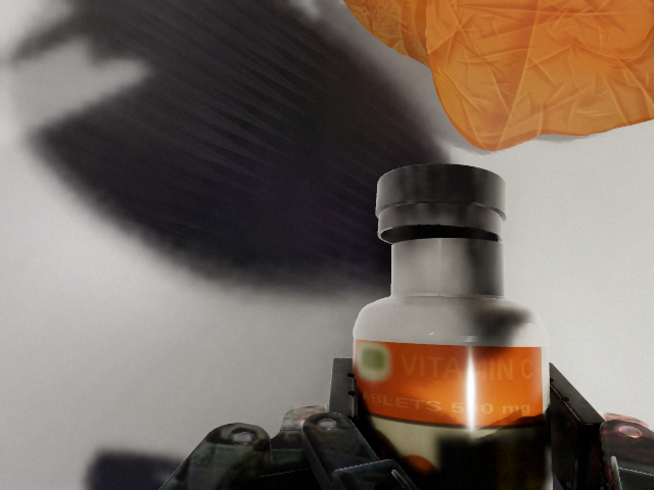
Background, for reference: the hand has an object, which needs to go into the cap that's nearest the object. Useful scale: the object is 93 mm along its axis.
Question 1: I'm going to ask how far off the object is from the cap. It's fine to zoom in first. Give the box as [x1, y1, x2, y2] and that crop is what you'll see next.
[210, 90, 590, 470]
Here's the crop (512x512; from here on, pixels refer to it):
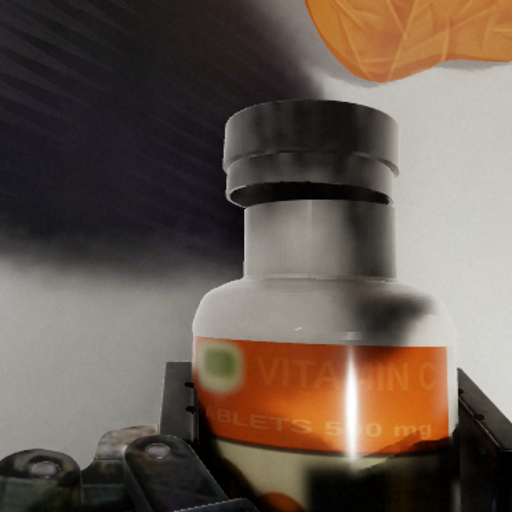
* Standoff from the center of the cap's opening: 2.9 mm
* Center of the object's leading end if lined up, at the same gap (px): (306, 213)
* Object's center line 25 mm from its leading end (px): (319, 324)
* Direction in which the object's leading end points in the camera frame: [0.03, -0.99, 0.14]
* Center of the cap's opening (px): (307, 200)
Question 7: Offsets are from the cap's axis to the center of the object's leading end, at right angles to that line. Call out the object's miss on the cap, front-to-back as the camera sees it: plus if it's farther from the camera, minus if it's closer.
-2.8 mm
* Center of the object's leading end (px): (318, 211)
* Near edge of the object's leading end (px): (320, 199)
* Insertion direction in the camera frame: [0.09, -0.98, 0.19]
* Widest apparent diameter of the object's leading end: 152 px
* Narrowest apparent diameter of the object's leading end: 21 px
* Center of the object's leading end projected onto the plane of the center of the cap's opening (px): (319, 198)
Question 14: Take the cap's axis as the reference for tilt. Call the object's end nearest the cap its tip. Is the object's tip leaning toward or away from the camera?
It's leaning toward the camera.
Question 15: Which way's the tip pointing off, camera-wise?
Toward the camera.
